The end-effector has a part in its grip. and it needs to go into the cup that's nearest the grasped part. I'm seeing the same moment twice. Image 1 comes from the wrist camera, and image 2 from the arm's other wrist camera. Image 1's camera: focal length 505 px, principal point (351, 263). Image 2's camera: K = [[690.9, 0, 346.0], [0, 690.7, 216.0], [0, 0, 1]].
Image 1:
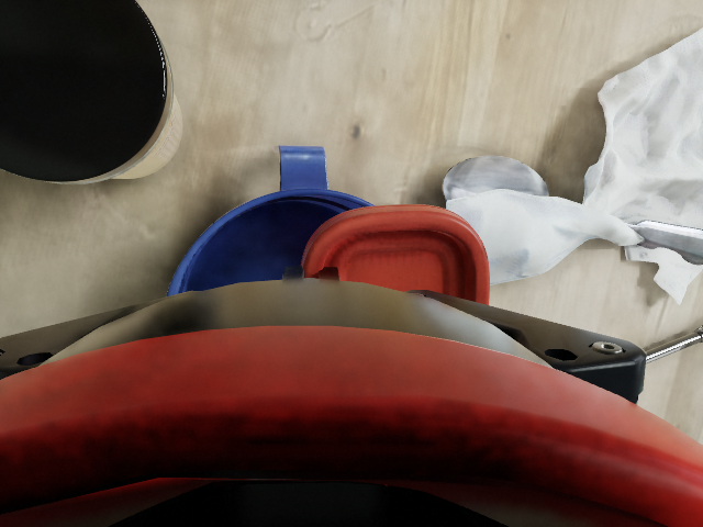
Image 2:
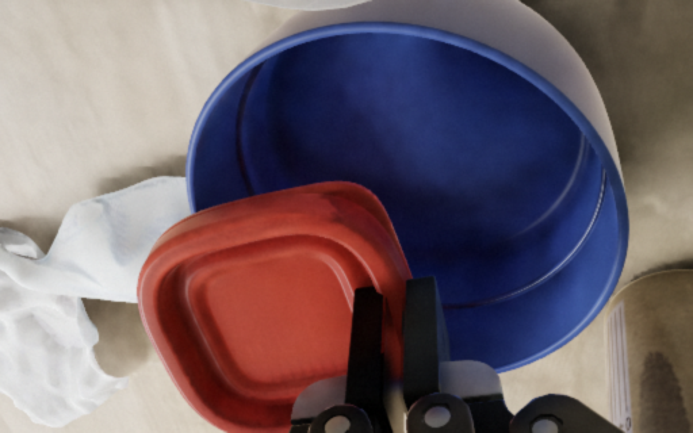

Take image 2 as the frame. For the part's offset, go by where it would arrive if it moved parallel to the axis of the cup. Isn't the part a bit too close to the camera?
No
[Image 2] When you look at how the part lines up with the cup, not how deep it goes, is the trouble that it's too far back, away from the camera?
Yes
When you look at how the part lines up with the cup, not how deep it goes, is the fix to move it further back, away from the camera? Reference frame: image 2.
No
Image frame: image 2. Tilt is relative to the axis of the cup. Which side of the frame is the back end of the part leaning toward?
Right
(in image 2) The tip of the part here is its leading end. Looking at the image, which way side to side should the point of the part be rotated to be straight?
Right
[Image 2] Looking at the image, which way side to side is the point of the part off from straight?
Left
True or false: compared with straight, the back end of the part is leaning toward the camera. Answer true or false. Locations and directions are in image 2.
true
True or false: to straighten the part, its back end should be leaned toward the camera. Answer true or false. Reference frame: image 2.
false
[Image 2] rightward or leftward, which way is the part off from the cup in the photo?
leftward
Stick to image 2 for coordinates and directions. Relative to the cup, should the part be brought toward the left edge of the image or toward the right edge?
It should be brought toward the right edge.
